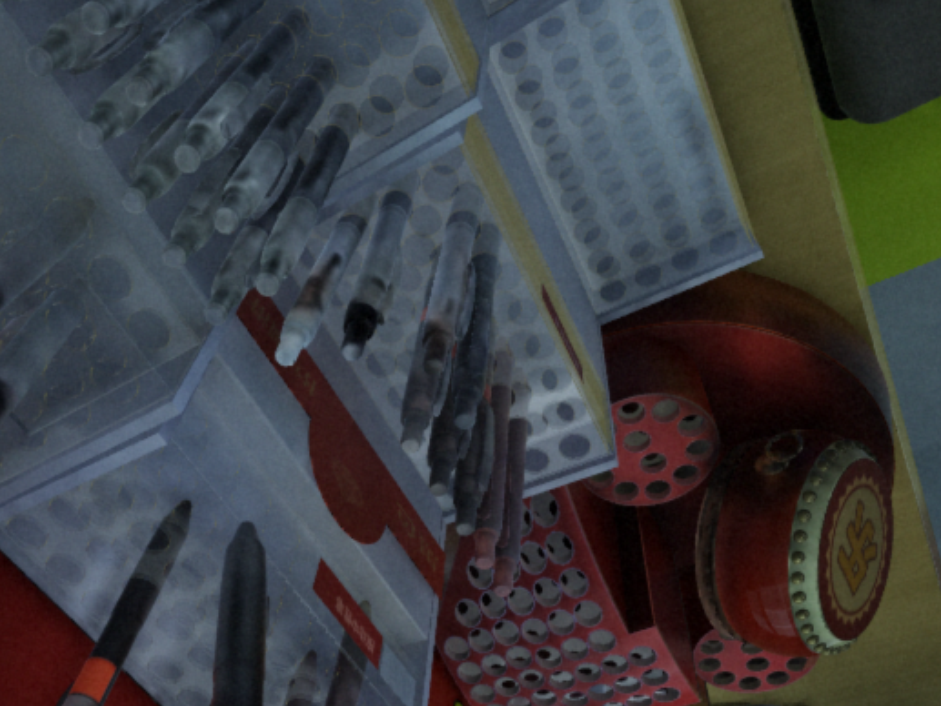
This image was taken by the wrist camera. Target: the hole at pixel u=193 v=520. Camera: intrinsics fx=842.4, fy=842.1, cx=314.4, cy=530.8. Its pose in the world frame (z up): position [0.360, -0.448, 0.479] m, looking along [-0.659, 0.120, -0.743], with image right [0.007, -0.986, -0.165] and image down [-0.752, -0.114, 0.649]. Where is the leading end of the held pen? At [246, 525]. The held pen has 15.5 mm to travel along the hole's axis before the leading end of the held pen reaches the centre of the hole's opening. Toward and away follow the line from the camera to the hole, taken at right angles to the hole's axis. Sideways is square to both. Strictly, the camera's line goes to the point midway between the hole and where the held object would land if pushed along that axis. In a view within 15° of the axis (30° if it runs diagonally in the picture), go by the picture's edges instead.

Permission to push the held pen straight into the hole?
No. Swing the held pen's tail end 8° to the left and 12° further from the camera, pivoting on its leading end. Move the held pen 0.0140 m to the left and 0.0202 m further from the camera. Then slide it straight in.
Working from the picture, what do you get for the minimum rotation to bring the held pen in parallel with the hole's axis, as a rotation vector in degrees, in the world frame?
[-12, -8, 0]
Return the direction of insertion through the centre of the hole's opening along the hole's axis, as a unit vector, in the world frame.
[0.00, 0.00, -1.00]
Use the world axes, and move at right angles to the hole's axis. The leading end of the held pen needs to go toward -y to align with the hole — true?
no
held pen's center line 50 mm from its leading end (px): [240, 653]
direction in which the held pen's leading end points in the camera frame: [-0.04, -0.55, 0.84]
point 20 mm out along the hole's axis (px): [173, 567]
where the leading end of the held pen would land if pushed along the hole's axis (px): [259, 488]
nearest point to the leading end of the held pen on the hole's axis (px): [178, 556]
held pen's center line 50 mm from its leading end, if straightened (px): [194, 674]
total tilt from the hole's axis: 14°
